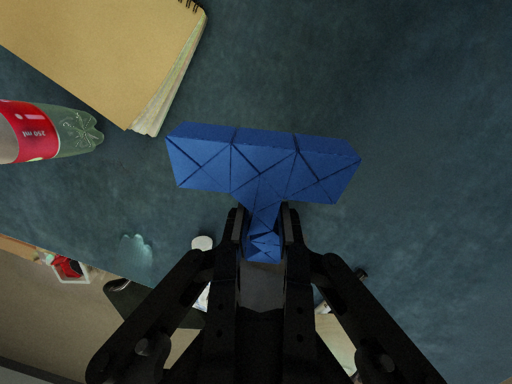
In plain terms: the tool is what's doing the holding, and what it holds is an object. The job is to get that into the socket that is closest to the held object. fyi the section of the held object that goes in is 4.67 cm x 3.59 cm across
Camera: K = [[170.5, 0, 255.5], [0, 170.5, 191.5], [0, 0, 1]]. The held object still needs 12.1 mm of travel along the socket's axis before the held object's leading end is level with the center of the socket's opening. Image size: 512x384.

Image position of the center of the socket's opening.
(273, 250)
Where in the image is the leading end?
(263, 241)
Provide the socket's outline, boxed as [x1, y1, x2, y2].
[251, 228, 292, 277]
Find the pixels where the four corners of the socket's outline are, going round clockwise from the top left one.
(259, 228), (292, 236), (291, 277), (251, 267)
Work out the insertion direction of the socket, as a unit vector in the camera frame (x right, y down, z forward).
[-0.13, 0.80, 0.58]
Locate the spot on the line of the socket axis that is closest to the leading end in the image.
(275, 243)
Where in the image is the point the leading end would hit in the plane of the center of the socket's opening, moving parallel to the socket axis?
(261, 248)
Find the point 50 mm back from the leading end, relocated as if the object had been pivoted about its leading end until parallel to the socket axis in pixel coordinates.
(272, 206)
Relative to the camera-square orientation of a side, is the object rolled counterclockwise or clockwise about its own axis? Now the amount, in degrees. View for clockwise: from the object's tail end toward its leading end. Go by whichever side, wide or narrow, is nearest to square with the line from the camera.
Counterclockwise, 10°
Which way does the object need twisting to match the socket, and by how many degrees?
Clockwise, 8°
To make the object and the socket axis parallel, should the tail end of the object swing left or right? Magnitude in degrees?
Right, 1°
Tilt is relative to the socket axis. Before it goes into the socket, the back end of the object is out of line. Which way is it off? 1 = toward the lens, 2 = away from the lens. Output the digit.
1
